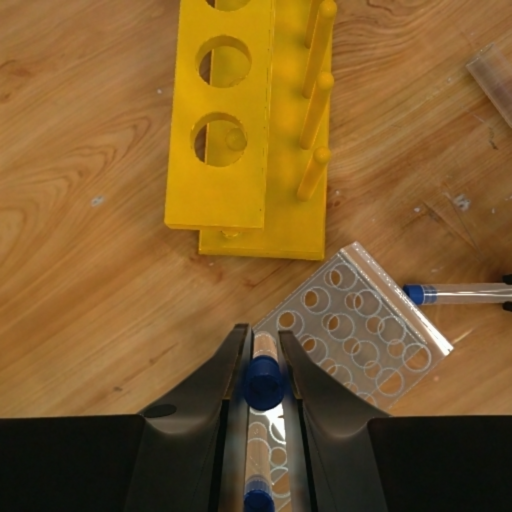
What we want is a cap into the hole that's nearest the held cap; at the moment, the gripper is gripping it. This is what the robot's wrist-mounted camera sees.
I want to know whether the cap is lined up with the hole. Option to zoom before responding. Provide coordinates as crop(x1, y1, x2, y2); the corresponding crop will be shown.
crop(210, 310, 310, 410)
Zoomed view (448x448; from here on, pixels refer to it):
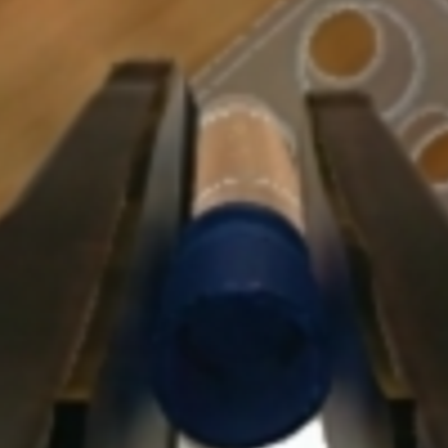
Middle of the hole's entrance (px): (246, 245)
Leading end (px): (241, 255)
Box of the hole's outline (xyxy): [183, 180, 310, 310]
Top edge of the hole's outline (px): (246, 180)
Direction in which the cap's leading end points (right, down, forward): [0.03, -0.19, 0.98]
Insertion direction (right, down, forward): [0.02, 0.08, 1.00]
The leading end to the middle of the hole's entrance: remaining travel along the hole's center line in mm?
Unclear when looking along the axis: roughly 2 to 18 mm. A side view would help.
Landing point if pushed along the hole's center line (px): (240, 219)
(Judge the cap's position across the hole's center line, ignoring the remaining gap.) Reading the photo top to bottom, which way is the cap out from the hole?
Toward the top
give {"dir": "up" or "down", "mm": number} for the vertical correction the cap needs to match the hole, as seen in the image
{"dir": "down", "mm": 2.3}
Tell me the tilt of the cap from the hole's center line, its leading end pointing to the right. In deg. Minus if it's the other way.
0.6
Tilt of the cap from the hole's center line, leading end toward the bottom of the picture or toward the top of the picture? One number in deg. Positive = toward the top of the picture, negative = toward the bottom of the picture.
15.9
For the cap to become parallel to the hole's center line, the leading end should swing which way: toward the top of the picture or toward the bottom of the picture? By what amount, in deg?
15.9 degrees down
